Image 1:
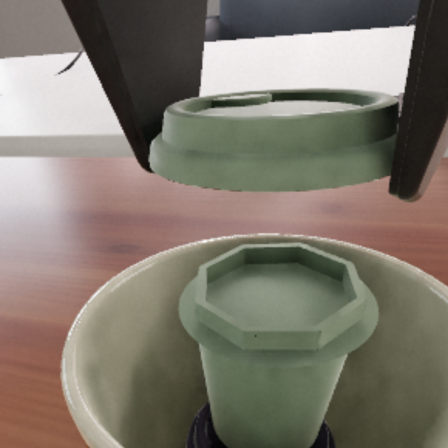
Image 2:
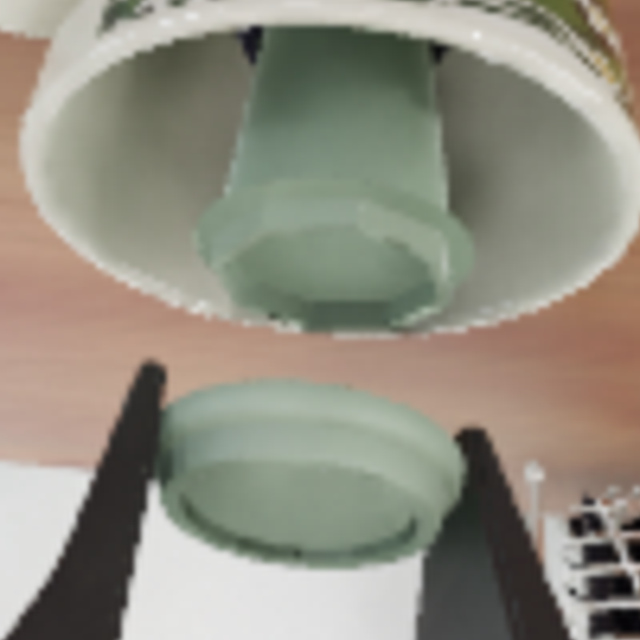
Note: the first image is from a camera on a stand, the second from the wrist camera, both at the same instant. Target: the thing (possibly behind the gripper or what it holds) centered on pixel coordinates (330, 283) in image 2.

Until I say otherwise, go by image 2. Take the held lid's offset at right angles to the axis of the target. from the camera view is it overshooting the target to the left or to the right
to the left
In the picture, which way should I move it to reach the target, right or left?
right
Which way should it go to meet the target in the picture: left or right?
Right
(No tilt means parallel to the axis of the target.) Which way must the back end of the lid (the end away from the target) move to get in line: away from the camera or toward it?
Away from the camera
